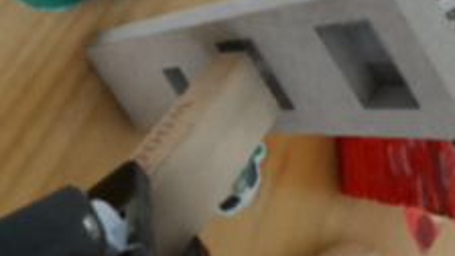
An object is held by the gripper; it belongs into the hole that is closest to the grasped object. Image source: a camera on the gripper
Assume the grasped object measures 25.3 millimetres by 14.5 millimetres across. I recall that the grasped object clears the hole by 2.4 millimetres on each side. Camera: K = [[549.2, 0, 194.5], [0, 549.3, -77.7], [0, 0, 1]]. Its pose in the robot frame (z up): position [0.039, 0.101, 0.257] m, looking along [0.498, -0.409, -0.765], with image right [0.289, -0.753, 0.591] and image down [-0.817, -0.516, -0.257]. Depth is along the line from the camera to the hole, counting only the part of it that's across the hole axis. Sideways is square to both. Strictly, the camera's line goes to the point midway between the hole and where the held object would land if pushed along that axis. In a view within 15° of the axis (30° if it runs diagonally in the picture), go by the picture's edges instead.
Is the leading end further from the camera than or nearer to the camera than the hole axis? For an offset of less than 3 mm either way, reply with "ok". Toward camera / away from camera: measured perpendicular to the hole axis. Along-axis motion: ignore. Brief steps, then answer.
Leading end at (249, 80), hole at (254, 75)
Gap along the axis ≈ 2.9 mm
Pushed straight in, it lands at (253, 75)
Its miss has a component of 0.0 px nearer to the camera
Scale that way ≈ 1.58 px/mm
Offset = 0.0 / 1.58 = 0.0 mm
Final answer: ok
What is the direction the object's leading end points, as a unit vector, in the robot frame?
[0.90, -0.44, -0.03]
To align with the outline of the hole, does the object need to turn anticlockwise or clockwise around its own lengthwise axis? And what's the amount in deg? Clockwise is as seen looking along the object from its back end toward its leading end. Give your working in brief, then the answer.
Across its leading end, its midline runs from (231, 51) to (266, 109)
Matched to the hole, that would run from (229, 51) to (269, 109)
So it's rolled about 5° clockwise
Final answer: Anticlockwise, 5°
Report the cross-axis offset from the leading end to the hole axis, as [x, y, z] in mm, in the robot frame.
[-0.1, -0.1, 0.0]
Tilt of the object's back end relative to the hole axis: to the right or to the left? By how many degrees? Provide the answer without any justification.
Right, 3°
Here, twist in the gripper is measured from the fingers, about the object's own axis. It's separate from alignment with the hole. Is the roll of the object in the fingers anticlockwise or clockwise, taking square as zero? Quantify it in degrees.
Clockwise, 4°
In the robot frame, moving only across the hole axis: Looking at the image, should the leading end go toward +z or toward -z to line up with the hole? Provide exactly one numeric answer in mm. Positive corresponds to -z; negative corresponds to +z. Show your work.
Move to the right ≈ 0.1 mm, along [-0.42, -0.78, 0.47]
Move further from the camera ≈ 0.0 mm, along [-0.22, -0.41, -0.88]
z: 0.1 × 0.47 + 0.0 × -0.88 = 0.0 mm
Final answer: 0.0
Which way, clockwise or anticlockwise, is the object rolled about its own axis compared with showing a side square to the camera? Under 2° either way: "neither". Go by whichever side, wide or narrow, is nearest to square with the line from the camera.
Clockwise
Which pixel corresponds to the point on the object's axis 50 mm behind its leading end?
(160, 200)
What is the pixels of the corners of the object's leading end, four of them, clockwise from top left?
(217, 52), (247, 50), (282, 109), (251, 108)
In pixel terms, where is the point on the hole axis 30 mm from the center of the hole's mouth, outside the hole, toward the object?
(201, 137)
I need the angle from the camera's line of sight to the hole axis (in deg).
57°
